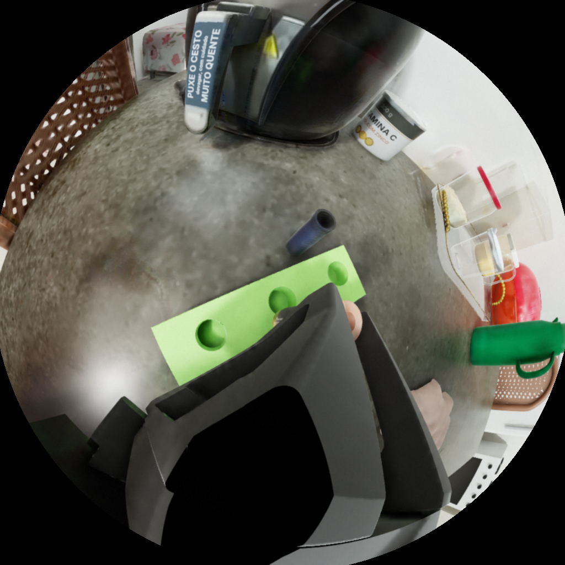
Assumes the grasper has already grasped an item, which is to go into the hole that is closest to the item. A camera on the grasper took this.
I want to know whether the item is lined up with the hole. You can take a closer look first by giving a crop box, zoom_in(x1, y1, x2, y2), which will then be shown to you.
zoom_in(230, 260, 340, 370)
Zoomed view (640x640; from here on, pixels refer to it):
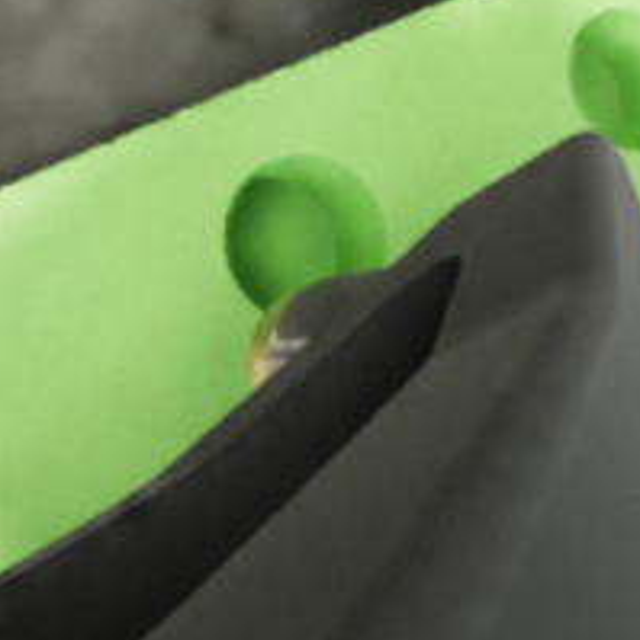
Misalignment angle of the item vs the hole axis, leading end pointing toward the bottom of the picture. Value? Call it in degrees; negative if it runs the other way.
-1
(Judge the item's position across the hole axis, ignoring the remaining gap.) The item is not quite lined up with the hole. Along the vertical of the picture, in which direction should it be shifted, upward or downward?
Upward
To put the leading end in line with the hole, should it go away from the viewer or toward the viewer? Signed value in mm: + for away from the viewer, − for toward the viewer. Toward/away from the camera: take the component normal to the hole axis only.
4
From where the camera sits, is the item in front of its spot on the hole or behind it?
in front
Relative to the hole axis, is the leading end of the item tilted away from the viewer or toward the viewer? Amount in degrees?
3° toward
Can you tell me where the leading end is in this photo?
(319, 362)
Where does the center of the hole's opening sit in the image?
(307, 239)
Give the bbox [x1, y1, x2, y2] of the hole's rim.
[224, 155, 386, 325]
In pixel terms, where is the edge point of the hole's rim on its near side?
(224, 251)
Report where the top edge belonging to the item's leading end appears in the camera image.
(307, 286)
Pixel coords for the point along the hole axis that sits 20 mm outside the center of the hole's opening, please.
(374, 218)
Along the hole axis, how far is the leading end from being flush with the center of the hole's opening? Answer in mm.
8 mm
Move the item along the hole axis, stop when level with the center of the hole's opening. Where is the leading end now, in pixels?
(293, 363)
